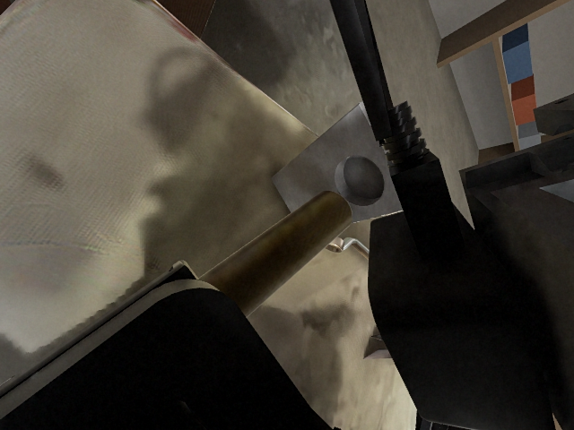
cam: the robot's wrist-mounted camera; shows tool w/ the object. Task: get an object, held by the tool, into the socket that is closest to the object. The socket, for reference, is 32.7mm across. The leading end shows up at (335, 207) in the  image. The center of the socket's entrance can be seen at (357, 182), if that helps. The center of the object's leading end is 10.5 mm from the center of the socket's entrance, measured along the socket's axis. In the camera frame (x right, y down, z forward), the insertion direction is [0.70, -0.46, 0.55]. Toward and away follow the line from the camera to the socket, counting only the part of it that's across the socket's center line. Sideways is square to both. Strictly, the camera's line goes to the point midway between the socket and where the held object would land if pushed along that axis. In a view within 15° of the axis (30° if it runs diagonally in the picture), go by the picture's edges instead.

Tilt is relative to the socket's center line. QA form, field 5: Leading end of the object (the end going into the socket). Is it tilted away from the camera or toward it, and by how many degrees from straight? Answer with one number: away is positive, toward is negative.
-5.8°
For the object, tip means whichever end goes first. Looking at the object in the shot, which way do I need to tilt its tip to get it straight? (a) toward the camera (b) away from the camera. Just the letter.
b
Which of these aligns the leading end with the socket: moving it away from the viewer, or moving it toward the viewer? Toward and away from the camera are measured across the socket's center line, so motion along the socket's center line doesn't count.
Toward
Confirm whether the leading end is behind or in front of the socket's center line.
Behind
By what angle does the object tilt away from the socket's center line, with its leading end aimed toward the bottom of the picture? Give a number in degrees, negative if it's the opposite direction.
-0.5
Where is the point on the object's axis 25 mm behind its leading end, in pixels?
(310, 228)
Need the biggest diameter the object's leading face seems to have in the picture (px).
41
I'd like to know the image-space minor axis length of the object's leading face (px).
26
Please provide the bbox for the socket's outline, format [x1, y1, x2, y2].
[334, 155, 384, 206]
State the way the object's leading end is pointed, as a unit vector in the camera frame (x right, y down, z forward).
[0.73, -0.51, 0.46]
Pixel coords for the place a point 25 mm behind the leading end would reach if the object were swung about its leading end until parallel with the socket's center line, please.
(311, 226)
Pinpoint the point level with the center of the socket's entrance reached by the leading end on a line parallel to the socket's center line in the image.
(344, 201)
